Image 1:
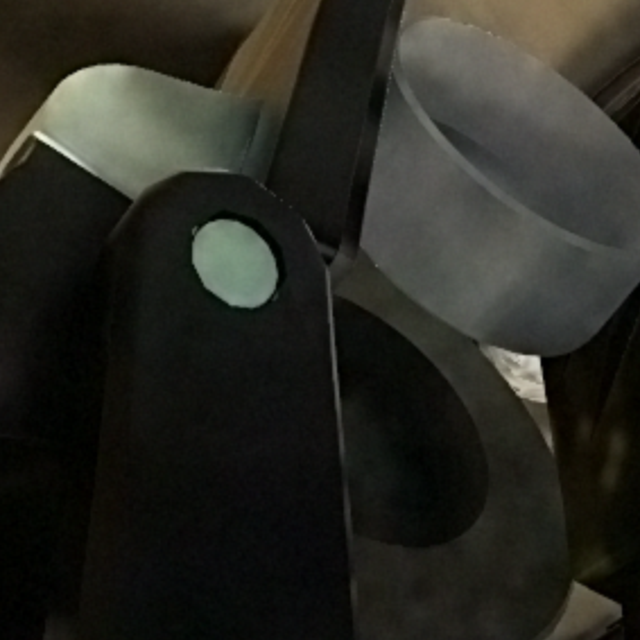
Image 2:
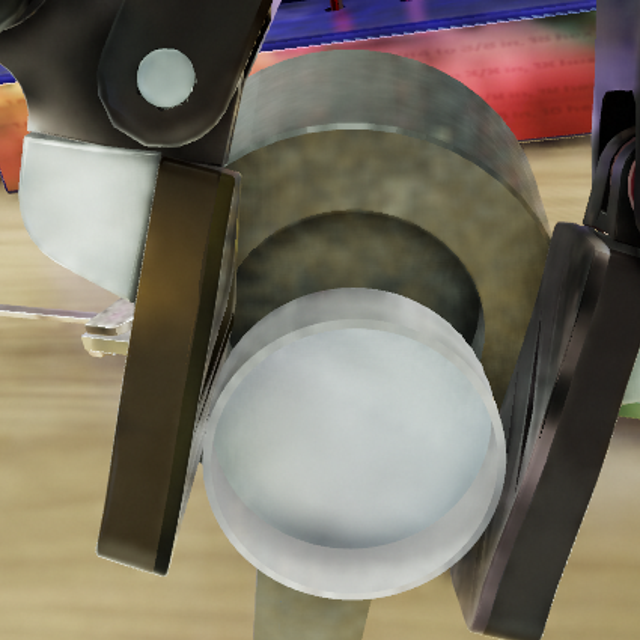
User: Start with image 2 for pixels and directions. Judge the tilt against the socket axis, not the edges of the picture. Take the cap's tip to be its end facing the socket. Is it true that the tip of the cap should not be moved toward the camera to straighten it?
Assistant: No
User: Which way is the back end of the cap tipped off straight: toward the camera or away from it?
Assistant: The back end is tipped toward the camera.
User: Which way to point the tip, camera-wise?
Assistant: Toward the camera.
